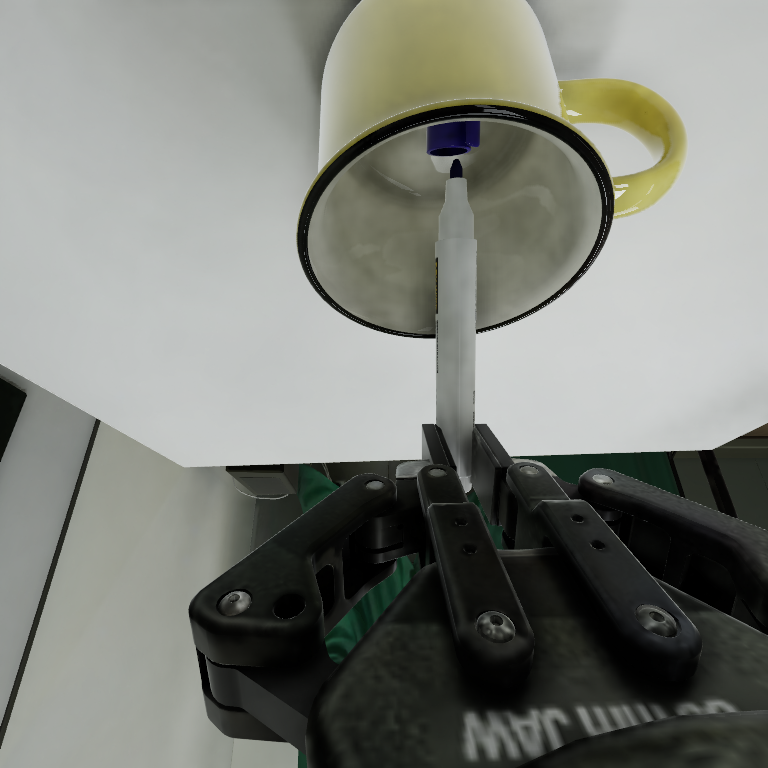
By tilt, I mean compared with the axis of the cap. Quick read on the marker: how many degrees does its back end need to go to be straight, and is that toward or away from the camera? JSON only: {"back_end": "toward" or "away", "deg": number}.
{"back_end": "away", "deg": 9}
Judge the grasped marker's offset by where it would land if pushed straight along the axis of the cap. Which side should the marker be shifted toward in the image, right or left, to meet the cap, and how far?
Left, 3 mm
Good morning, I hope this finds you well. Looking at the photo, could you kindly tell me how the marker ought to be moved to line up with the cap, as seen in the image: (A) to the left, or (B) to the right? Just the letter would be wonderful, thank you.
A
